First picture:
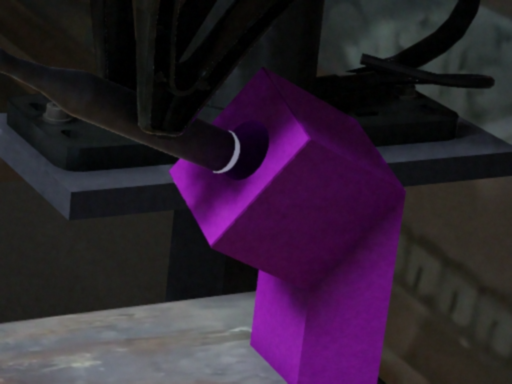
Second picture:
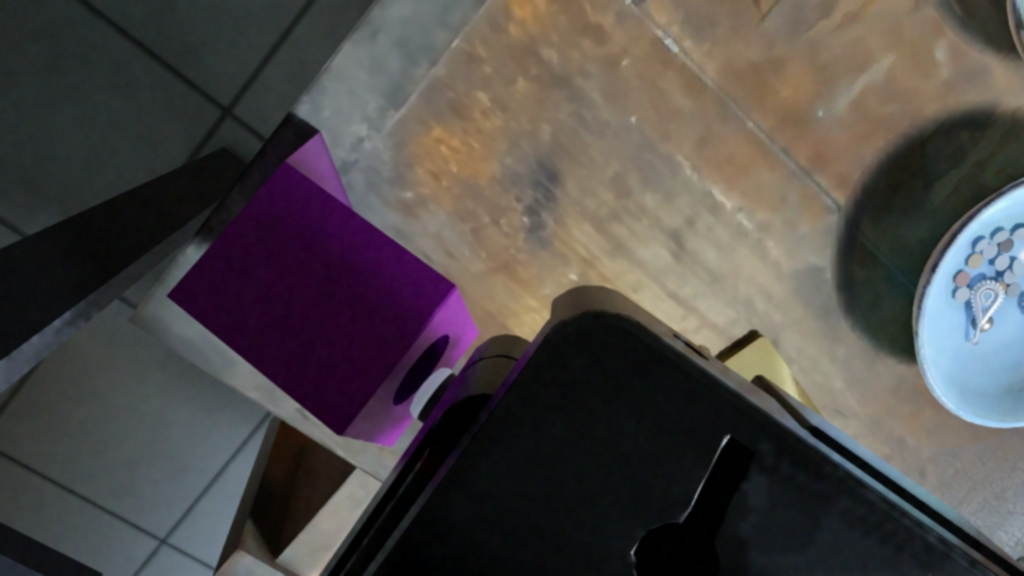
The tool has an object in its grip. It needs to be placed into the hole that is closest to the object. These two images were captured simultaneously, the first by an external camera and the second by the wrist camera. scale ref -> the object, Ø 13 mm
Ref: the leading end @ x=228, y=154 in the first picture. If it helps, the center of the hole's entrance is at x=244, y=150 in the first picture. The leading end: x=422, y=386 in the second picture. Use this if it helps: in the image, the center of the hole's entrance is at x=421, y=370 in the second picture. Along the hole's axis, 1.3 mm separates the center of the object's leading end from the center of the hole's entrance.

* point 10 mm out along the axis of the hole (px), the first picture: x=222, y=138
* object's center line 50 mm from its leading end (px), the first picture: x=99, y=101
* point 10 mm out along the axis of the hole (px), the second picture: x=458, y=397
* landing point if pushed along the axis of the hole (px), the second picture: x=418, y=382
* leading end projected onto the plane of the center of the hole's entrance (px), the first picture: x=231, y=155

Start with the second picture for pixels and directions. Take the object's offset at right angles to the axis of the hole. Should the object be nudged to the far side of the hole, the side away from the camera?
No

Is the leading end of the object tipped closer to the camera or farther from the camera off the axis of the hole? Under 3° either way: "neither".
closer

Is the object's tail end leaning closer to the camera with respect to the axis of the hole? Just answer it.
no

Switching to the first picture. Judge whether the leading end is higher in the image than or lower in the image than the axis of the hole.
lower
